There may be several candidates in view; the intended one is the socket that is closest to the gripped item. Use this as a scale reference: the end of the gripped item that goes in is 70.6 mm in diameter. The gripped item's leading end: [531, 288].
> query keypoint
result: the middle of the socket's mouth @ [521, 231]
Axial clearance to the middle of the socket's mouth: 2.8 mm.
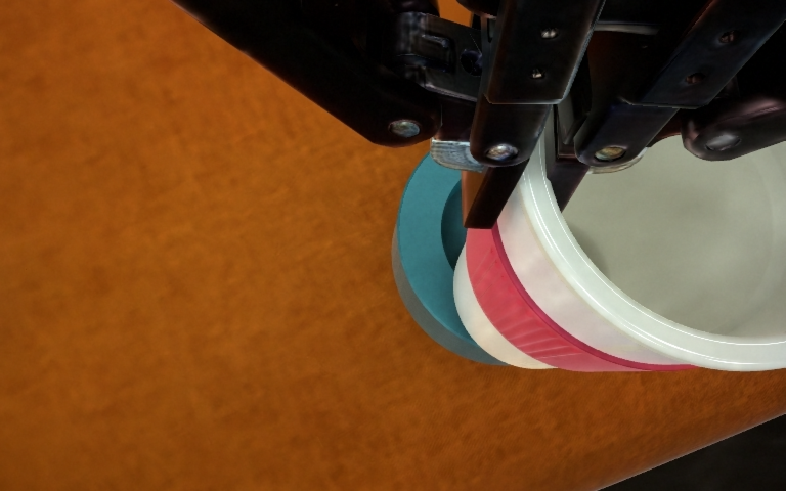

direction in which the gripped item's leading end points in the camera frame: [-0.06, 0.24, 0.97]
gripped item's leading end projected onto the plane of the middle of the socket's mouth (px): [530, 290]

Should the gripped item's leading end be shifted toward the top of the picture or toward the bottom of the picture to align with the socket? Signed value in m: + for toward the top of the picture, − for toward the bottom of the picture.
0.027

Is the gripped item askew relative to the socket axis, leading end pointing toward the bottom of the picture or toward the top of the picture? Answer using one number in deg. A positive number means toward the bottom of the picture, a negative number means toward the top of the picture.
-0.6
